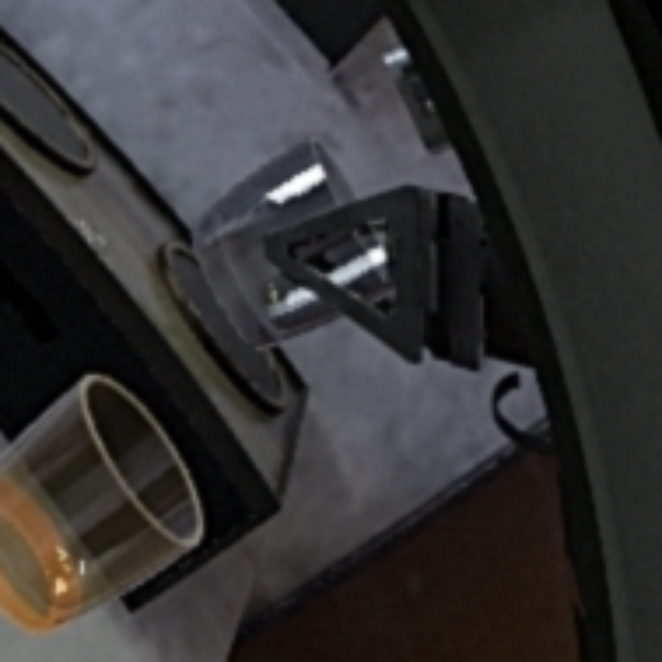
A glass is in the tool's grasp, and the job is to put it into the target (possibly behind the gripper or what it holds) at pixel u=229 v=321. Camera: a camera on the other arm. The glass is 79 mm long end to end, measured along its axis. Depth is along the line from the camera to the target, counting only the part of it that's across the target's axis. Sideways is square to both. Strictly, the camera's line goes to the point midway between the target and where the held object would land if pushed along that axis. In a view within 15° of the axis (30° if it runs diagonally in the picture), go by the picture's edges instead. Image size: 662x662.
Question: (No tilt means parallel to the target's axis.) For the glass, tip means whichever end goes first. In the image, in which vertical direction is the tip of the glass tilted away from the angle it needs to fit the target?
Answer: Up
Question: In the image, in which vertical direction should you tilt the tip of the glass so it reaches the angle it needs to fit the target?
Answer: Down
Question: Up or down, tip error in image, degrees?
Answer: Up 10°
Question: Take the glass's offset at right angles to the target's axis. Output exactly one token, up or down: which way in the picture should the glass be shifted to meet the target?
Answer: down
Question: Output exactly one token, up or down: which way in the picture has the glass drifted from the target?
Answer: up
